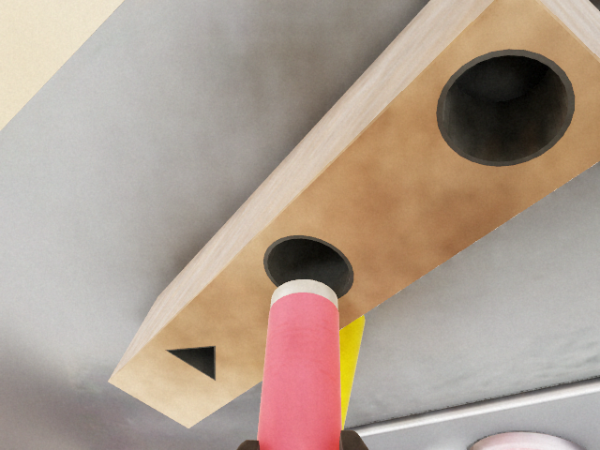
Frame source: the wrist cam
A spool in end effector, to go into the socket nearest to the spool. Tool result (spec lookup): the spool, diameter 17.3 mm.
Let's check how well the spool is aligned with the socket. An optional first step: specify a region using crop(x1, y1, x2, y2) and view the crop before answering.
crop(110, 130, 430, 450)
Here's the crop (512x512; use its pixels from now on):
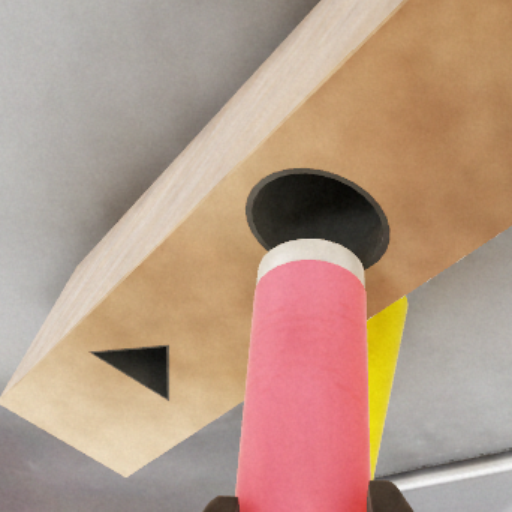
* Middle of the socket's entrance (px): (316, 224)
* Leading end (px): (311, 272)
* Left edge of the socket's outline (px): (252, 203)
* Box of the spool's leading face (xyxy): [258, 236, 364, 306]
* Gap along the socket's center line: 5 mm
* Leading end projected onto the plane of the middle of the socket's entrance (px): (317, 252)
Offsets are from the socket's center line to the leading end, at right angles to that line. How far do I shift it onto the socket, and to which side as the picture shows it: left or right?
2 mm to the left
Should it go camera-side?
Yes.
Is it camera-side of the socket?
No.
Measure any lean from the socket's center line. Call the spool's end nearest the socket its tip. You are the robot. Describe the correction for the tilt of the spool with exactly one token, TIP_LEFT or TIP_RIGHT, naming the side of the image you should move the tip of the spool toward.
TIP_RIGHT
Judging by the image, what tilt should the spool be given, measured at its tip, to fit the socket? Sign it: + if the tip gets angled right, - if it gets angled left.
11.9°
